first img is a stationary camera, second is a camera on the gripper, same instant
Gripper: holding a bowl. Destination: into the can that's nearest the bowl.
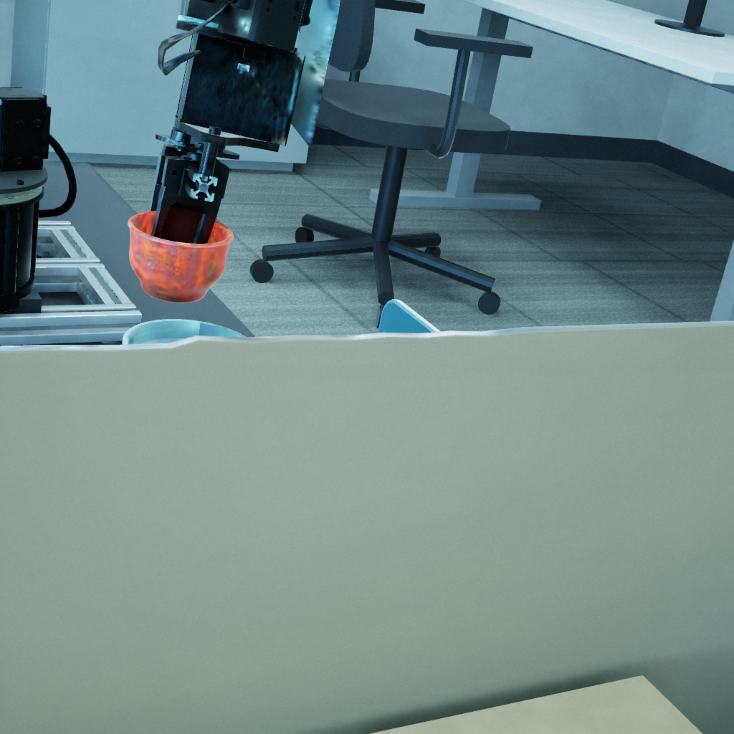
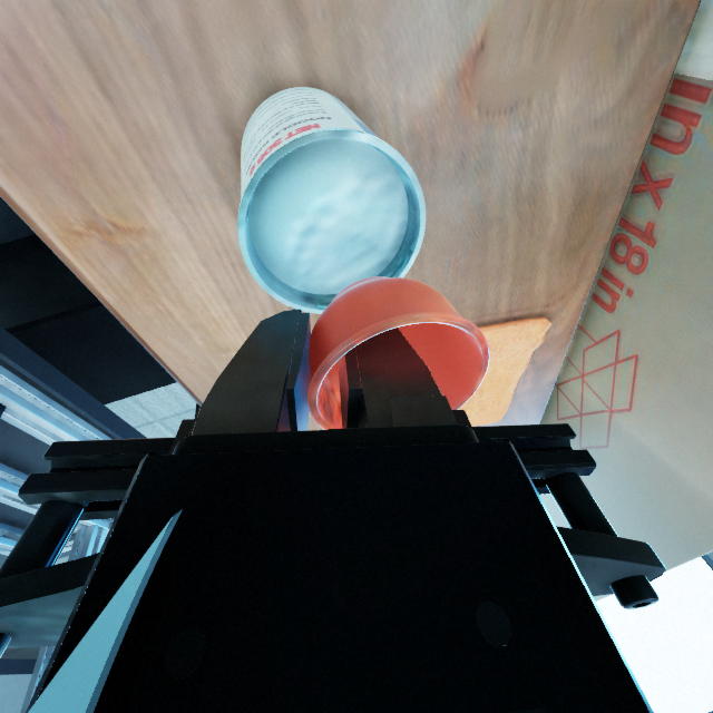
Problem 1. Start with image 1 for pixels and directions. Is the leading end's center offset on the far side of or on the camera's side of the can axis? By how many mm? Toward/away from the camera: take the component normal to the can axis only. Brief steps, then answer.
Image 1: leading end at x=173, y=293, can at x=191, y=344
Image 2: leading end at x=369, y=314, can at x=336, y=239
Let g be the gap along the axis, d the offset away from image 1's camera, and s the offset to the right in image 1
s ≈ -11.0 mm
In image 1 it looks 22.4 mm out along the axis: 0.92 g + 0.38 d = 22.4
In image 2 it looks 0.8 mm across the axis (right is positive): -0.88 d + 0.48 s = 0.8
Solving: g = 27.2 mm, d = -6.9 mm
So: camera's side, 6.9 mm
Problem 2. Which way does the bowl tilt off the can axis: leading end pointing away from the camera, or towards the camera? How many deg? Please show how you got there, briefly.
Leading end at x=173, y=293
30 mm back along its center line: x=180, y=231
If it were straight, that would be at x=180, y=230
The difference has a component of 0.1 px towards the camera
At about 0.67 px/mm, that's 0.1 / 0.67 = 0.1 mm
Its back end leans asin(0.1 / 30) = 0° that way
So: 0 degrees
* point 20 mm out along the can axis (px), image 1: x=196, y=305
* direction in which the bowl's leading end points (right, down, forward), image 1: [-0.18, 0.91, 0.38]
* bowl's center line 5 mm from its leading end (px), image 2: x=373, y=324
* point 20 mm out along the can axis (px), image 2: x=349, y=270
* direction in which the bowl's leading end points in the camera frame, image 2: [-0.23, -0.69, 0.69]
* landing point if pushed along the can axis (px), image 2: x=350, y=268
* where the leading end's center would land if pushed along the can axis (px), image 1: x=167, y=347
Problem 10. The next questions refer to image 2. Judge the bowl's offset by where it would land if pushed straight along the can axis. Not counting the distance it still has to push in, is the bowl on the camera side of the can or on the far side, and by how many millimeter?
On the far side, 12.9 mm.
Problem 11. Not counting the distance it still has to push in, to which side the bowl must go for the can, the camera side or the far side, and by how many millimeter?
To the camera side, 12.9 mm.
